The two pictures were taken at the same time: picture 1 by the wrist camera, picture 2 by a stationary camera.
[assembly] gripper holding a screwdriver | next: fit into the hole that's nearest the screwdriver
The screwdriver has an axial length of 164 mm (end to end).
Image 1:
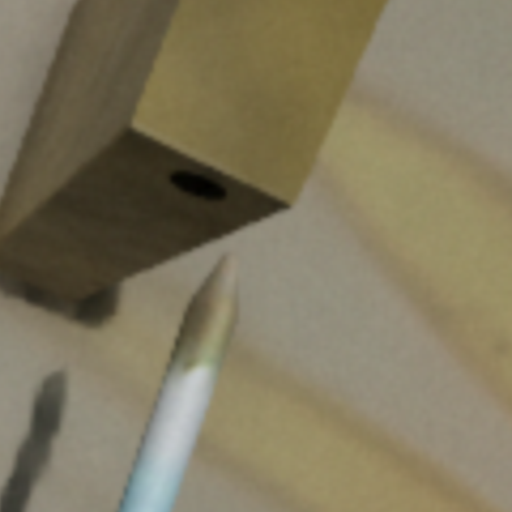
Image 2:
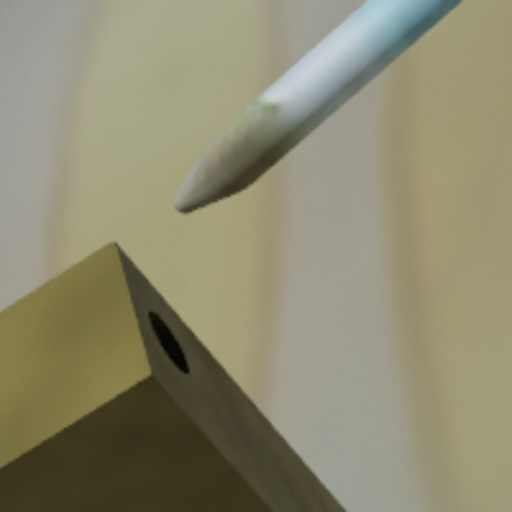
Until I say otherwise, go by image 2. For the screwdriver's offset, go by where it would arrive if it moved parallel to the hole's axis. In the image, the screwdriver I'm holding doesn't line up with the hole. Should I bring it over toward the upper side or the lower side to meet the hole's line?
lower

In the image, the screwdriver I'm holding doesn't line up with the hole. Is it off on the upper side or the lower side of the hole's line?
upper

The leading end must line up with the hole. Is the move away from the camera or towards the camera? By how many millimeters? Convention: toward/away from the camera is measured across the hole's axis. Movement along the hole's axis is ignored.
2 mm away

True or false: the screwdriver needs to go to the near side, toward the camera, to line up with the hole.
False

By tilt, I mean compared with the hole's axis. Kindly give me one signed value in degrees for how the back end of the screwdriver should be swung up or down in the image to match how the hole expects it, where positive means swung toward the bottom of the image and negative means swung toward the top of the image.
+10°
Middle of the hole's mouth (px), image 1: (198, 186)
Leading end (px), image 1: (232, 254)
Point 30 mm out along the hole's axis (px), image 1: (89, 440)
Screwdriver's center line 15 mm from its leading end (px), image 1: (188, 392)
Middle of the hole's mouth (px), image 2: (168, 342)
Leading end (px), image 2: (177, 209)
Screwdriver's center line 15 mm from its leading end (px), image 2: (299, 98)
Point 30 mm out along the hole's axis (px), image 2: (446, 169)
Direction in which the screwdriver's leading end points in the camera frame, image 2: [-0.72, 0.63, 0.30]
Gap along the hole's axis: 8 mm
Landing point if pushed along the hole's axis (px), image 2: (106, 254)
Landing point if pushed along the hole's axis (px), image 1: (265, 180)

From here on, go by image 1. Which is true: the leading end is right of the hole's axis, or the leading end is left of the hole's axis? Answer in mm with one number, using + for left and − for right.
-6

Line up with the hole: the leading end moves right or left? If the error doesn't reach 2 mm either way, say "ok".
Left
